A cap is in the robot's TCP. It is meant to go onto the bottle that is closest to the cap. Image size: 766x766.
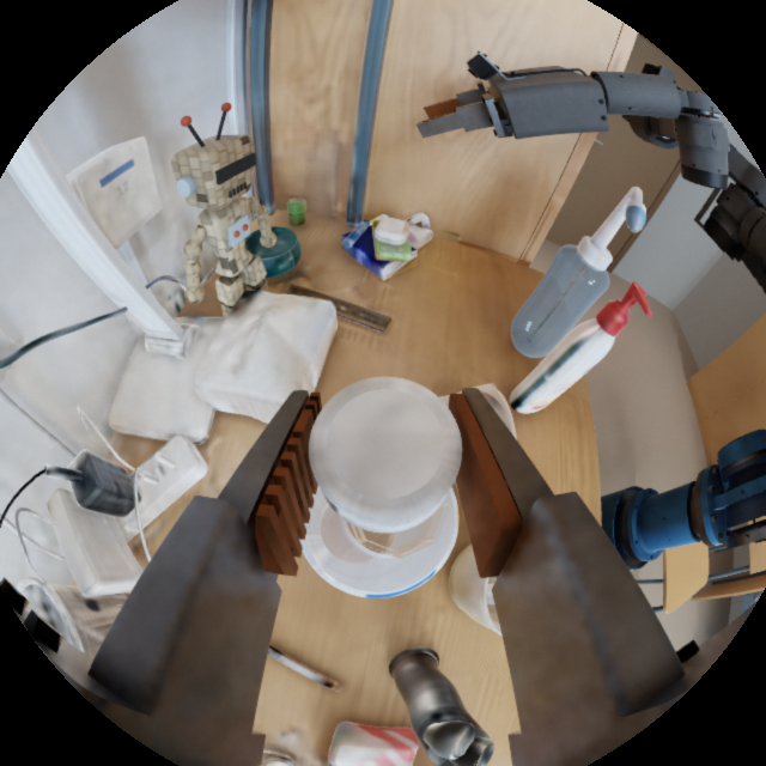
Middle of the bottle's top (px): [399, 506]
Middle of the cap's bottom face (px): [385, 466]
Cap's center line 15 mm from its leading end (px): [385, 444]
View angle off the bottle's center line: 13°
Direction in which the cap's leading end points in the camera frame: [0.00, 0.52, 0.86]
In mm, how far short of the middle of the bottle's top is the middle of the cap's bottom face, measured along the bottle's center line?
Unclear from nearly end-on: roughly 0 to 7 mm. A look from the side would settle it.
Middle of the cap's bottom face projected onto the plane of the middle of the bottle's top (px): [382, 469]
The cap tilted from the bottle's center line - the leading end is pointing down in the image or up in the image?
Down
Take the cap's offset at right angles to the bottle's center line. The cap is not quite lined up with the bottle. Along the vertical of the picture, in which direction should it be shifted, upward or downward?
Downward
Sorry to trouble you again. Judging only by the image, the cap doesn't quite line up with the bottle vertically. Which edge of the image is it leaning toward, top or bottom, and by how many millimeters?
Top, 9 mm
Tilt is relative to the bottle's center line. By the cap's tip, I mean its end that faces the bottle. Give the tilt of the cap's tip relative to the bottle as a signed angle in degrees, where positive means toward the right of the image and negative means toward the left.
+8°
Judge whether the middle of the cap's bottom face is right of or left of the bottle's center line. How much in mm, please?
Left, 4 mm
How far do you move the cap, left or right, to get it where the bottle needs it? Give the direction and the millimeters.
4 mm right
